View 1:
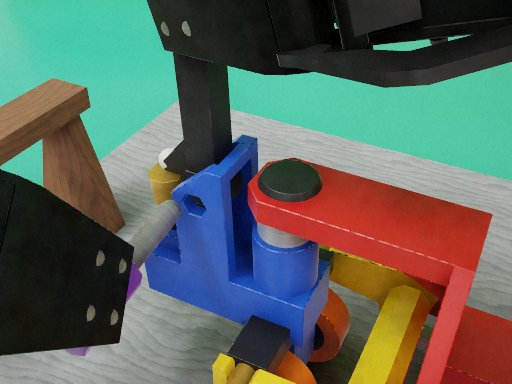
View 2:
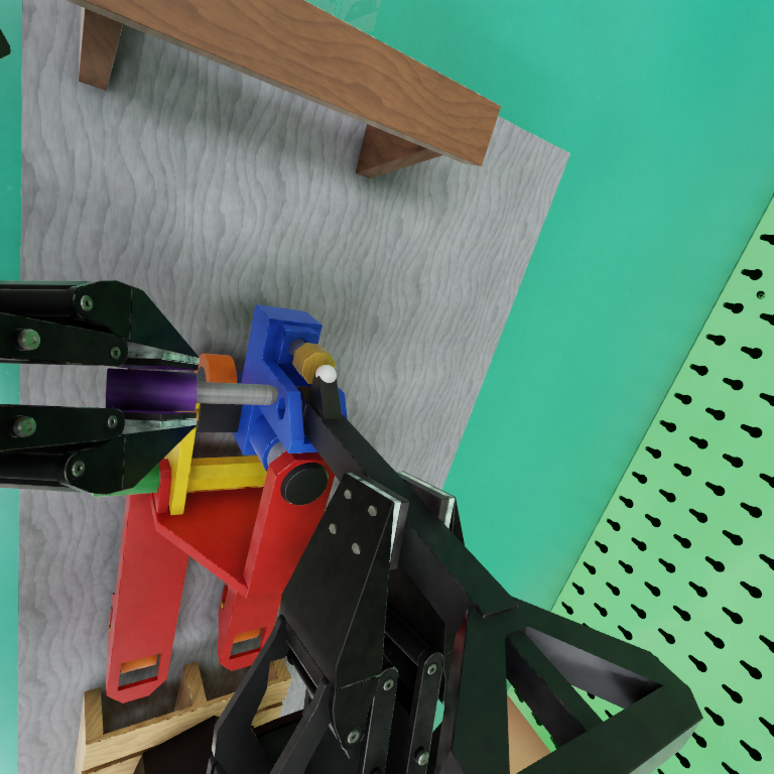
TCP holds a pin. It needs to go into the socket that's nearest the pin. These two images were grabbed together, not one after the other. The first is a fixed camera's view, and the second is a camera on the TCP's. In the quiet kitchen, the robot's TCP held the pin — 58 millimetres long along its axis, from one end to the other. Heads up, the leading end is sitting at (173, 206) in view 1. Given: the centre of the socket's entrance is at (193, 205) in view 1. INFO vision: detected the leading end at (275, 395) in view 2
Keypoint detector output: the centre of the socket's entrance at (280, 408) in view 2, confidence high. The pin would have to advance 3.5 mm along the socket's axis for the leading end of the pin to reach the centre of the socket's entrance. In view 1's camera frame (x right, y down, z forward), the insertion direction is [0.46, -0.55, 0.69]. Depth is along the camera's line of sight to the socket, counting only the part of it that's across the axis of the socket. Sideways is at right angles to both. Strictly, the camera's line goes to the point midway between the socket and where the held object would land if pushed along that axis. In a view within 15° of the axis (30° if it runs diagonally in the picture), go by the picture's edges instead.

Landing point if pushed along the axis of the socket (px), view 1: (179, 200)
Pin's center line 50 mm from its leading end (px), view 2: (133, 390)
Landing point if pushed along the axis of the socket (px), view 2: (284, 395)
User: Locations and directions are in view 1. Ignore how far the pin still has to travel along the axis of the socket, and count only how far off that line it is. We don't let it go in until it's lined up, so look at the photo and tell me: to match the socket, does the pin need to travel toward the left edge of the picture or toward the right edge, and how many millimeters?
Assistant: Toward the right edge, 4.8 mm
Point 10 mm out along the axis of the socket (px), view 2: (256, 407)
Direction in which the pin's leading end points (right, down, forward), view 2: [0.87, 0.04, 0.49]
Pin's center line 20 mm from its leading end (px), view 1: (141, 245)
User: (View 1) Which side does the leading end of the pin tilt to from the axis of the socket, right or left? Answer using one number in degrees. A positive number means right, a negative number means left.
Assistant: -3.8
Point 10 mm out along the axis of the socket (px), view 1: (177, 223)
